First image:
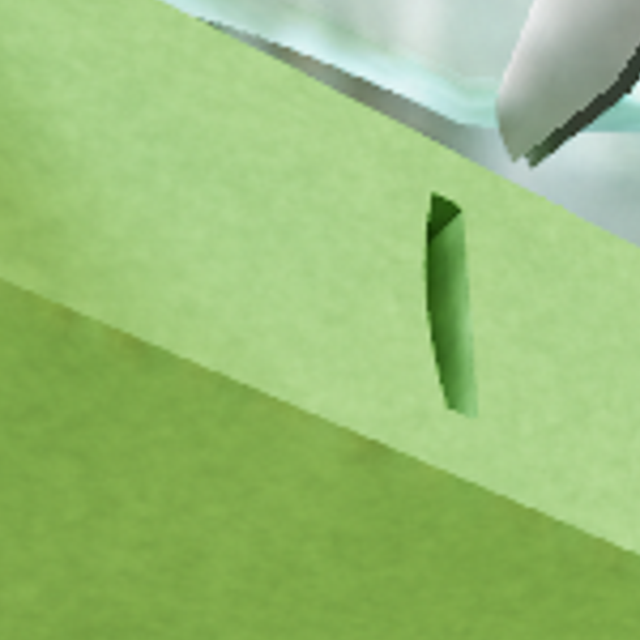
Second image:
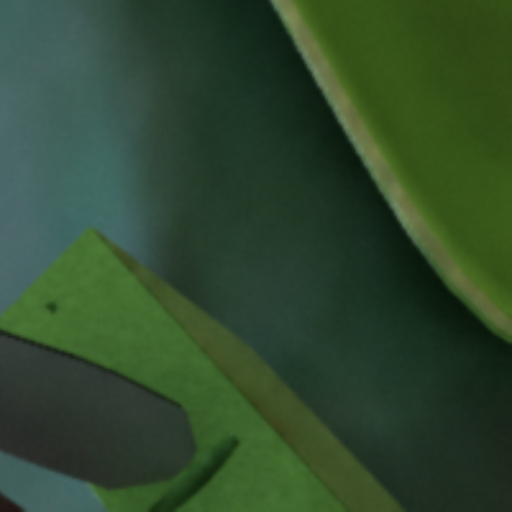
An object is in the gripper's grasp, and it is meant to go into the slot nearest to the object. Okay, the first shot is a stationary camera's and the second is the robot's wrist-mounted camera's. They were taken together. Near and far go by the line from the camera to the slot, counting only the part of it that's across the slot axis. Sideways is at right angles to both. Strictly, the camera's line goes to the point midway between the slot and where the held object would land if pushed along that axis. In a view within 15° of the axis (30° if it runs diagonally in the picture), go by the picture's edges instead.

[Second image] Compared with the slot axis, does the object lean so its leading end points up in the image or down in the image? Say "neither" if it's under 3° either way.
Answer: up
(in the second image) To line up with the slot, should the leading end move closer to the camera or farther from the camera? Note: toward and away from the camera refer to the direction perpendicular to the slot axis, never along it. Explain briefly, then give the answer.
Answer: The second image: leading end at (180, 464), slot at (195, 479)
The first image: leading end at (510, 124), slot at (448, 300)
Let g be the gap along the axis, d the offset away from the second image's camera, and s the offset downward in the second image
s ≈ -0.6 mm
In the second image it looks 2.4 mm out along the axis: 0.58 g + 0.82 d = 2.4
In the first image it looks 8.1 mm out along the axis: 0.83 g + 0.42 d + 0.37 s = 8.1
Solving: g = 13.3 mm, d = -6.5 mm
Answer: farther
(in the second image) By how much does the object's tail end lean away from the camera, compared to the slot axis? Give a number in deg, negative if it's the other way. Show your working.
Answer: If it were straight, the object would be seen about 36° from end-on
It's seen about 28° from end-on
Its tail end leans 36 - 28 = 8° closer to the camera, so its leading end points farther from the camera
Answer: -8
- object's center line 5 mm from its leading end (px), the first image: (560, 47)
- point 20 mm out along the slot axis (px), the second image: (112, 423)
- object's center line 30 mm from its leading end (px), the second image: (58, 410)
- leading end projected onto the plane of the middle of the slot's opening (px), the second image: (235, 501)
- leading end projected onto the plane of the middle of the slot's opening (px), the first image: (355, 287)
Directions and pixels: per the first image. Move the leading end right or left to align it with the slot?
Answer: right
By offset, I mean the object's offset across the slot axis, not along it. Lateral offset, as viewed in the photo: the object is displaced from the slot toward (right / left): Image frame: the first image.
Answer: Left
